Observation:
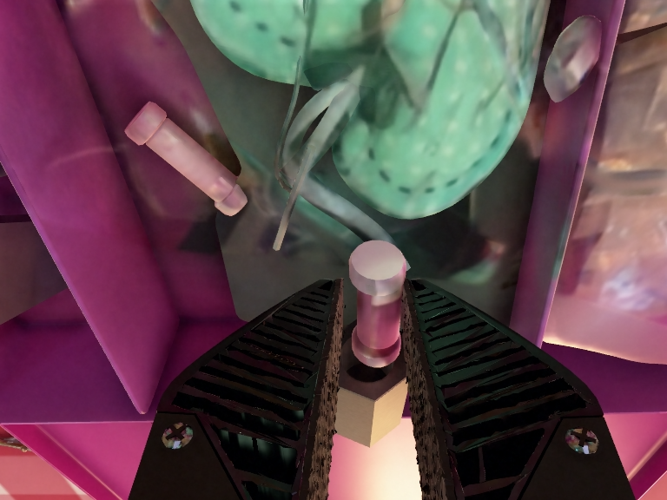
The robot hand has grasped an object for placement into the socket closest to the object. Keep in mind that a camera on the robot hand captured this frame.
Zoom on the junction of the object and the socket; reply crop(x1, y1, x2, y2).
crop(280, 240, 470, 430)
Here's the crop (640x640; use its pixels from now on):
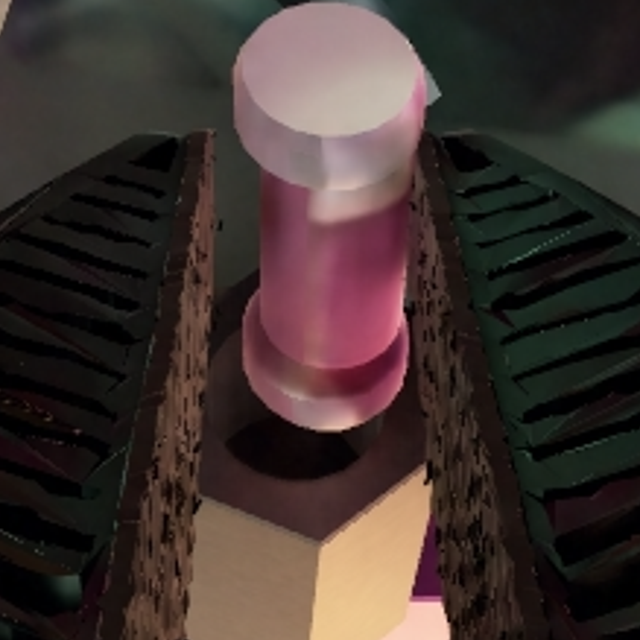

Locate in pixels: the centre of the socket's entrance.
[295, 394]

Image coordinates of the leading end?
[323, 364]

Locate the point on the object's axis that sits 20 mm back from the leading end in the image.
[339, 214]

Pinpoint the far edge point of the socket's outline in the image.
[302, 311]

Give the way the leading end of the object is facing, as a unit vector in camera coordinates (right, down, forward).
[0.00, 0.65, 0.76]

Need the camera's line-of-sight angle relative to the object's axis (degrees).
31°

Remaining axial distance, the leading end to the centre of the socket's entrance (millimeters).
1.3 mm

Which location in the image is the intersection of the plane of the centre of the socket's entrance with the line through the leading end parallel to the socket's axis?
[323, 372]

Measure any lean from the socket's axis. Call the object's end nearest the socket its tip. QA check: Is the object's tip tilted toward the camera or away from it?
The tip is tilted 6° toward the camera.

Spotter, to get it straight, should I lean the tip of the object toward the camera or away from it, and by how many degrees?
Away from the camera, 6°

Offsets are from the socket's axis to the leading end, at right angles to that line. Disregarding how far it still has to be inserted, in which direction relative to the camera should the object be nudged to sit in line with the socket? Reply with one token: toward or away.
toward

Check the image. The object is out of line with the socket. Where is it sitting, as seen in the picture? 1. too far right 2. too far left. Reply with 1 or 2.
1

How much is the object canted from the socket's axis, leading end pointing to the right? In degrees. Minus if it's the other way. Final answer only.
0

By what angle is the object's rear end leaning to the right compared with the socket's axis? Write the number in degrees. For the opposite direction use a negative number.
0
